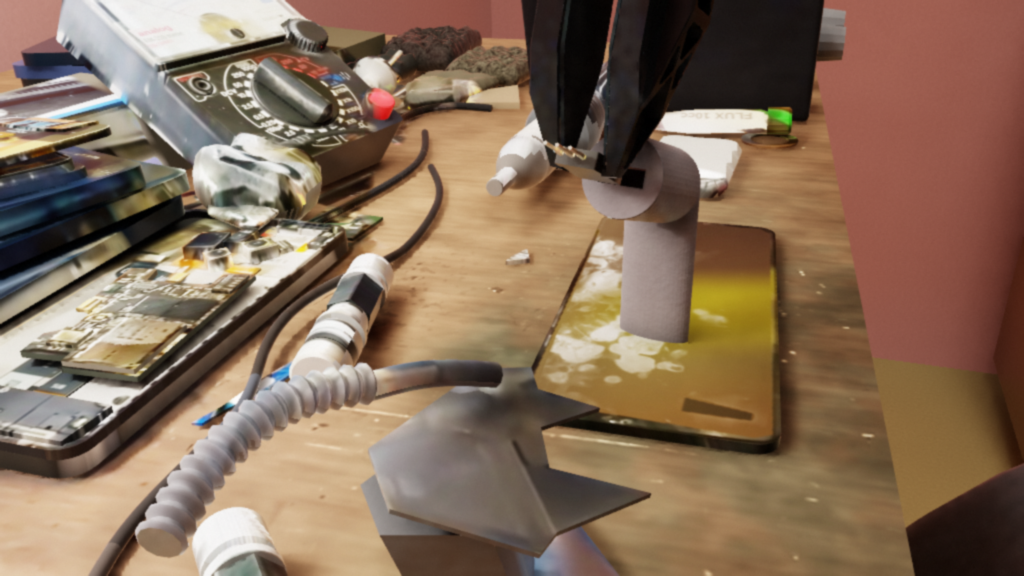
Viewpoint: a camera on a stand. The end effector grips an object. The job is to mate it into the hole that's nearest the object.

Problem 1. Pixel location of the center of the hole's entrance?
x=621, y=175
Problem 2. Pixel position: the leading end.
x=601, y=173
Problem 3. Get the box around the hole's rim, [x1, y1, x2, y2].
[597, 162, 645, 188]
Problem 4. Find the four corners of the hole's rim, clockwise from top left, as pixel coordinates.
x=600, y=162, x=645, y=169, x=642, y=188, x=597, y=181
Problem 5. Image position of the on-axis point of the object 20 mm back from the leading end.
x=574, y=155
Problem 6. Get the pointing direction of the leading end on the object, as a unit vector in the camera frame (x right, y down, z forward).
[0.41, 0.10, 0.90]
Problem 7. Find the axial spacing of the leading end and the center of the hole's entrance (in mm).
5.1 mm
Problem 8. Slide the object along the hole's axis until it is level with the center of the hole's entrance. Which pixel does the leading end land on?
x=608, y=174
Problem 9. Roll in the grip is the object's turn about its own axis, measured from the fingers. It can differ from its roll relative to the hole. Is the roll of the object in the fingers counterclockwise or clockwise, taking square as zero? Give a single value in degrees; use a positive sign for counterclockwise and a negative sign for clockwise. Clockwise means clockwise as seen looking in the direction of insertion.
-1
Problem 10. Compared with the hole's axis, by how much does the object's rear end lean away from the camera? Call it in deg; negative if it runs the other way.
0
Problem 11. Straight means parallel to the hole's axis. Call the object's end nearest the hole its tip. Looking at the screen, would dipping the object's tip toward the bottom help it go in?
No
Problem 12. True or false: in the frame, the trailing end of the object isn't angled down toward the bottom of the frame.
True
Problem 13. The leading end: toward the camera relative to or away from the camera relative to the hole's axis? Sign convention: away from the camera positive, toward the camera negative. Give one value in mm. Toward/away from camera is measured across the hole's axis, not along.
+3.5
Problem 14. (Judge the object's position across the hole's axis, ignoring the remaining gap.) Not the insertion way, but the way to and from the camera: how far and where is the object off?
3.5 mm too far from the camera
